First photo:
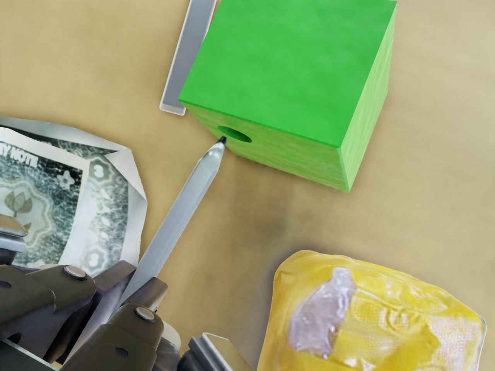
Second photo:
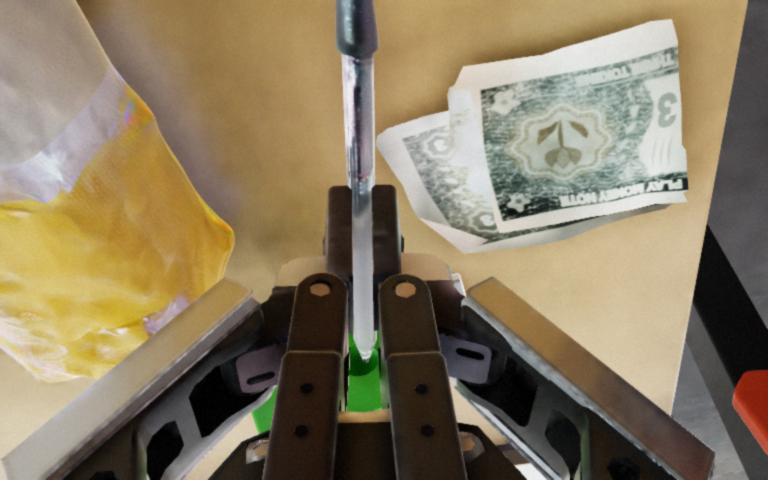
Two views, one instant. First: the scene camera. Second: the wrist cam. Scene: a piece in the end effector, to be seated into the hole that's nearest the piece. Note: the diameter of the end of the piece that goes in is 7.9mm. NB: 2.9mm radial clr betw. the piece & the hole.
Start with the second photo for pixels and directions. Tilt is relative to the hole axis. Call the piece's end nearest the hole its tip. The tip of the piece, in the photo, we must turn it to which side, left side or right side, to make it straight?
right

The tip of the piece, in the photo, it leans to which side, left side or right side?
left

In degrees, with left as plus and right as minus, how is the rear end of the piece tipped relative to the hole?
-8°

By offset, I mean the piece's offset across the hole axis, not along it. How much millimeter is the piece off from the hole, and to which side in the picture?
2.0 mm to the right

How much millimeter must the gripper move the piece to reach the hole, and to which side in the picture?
2.0 mm to the left

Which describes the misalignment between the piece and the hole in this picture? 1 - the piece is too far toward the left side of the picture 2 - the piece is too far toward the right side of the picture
2

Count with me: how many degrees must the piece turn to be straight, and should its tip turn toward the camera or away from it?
3 degrees, away from the camera.

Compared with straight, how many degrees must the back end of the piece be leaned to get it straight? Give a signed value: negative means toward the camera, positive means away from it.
-3°

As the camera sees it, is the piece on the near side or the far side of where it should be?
the near side

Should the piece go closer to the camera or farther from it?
Farther

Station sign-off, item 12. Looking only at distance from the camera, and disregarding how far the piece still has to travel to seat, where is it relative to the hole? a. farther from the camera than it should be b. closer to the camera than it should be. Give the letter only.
b
